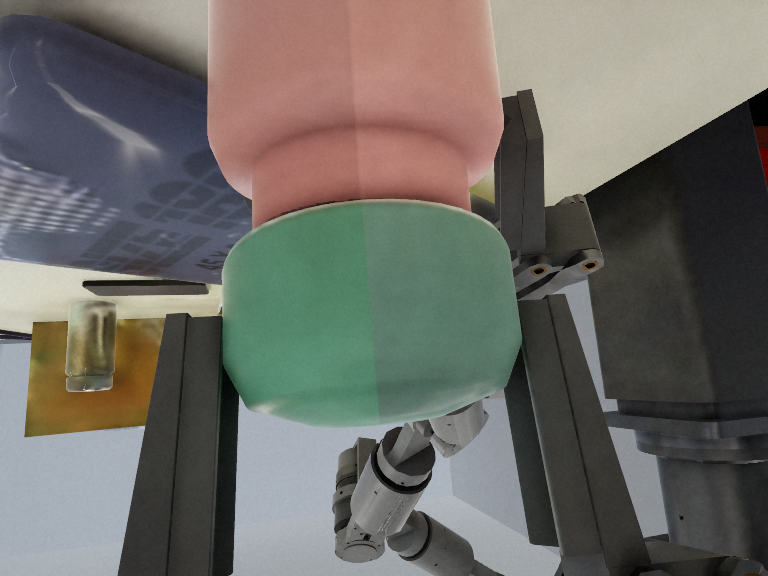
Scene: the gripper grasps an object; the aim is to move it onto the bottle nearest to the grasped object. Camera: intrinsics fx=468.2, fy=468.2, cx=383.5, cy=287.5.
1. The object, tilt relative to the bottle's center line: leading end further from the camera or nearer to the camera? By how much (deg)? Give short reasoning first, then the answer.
If it were straight, the object would be seen about 77° from end-on
It's seen about 67° from end-on
Its back end leans 77 - 67 = 10° nearer to the camera, so its leading end points further from the camera
Answer: further, 10°
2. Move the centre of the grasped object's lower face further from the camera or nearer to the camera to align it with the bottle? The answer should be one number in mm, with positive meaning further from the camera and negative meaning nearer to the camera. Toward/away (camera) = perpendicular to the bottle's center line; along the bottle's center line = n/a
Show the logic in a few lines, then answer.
Leading end at (367, 267), bottle at (363, 235)
Gap along the axis ≈ 8.0 mm
Pushed straight on, it lands at (365, 239)
Its miss has a component of 3.2 px further from the camera
Scale that way ≈ 1.09 px/mm
Offset = 3.2 / 1.09 = 2.9 mm
Answer: -2.9
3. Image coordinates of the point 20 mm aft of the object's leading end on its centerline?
(373, 339)
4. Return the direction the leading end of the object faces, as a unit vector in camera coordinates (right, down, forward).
[-0.08, -0.93, 0.35]
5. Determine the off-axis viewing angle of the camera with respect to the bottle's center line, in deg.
73°
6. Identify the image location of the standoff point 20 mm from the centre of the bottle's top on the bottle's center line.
(368, 310)
